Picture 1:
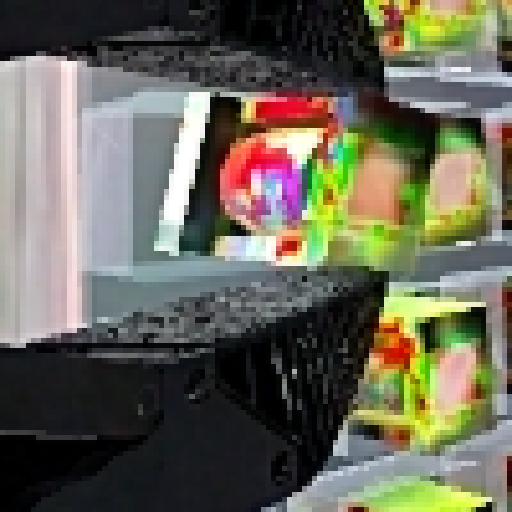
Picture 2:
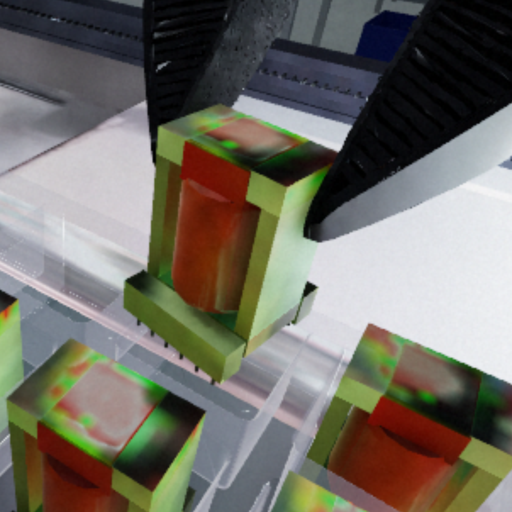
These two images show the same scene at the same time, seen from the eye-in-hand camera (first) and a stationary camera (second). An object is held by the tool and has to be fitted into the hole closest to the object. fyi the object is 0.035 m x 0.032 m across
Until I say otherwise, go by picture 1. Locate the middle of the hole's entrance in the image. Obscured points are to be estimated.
x=229, y=183
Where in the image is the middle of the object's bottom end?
x=241, y=186
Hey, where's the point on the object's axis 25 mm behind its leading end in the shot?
x=305, y=185
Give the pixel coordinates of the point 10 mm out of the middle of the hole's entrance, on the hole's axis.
x=252, y=182
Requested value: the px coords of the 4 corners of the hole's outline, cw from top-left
x=131, y=89, x=314, y=96, x=315, y=266, x=130, y=285
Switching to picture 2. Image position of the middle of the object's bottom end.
x=213, y=324
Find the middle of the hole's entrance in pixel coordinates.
x=215, y=333
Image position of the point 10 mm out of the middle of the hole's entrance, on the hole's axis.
x=222, y=305
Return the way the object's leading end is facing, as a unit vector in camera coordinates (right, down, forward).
[-0.03, 0.79, 0.61]
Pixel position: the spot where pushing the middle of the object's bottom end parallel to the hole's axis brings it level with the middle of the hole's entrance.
x=211, y=334
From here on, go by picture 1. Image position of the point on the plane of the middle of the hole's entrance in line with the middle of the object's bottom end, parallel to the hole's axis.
x=234, y=186
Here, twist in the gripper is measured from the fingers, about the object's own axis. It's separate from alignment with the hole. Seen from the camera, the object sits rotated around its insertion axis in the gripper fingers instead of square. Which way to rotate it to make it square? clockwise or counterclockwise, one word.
counterclockwise
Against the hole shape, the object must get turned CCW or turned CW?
CCW
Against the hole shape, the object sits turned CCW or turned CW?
CW
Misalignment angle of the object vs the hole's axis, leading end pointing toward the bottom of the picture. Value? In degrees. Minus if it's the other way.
-1
